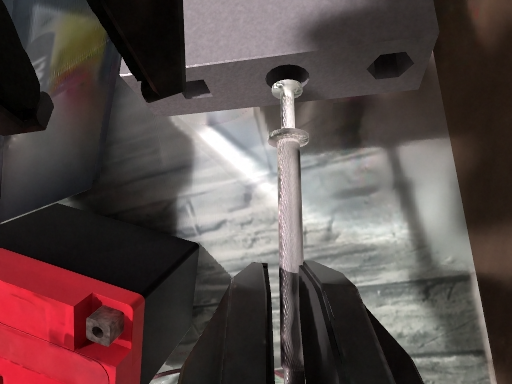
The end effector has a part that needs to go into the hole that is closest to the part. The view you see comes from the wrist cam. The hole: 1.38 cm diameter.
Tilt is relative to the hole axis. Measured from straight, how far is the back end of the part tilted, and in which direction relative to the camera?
4°, away from the camera
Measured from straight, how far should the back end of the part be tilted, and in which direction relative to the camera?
4°, toward the camera
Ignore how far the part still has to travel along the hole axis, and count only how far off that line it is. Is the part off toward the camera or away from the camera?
away from the camera
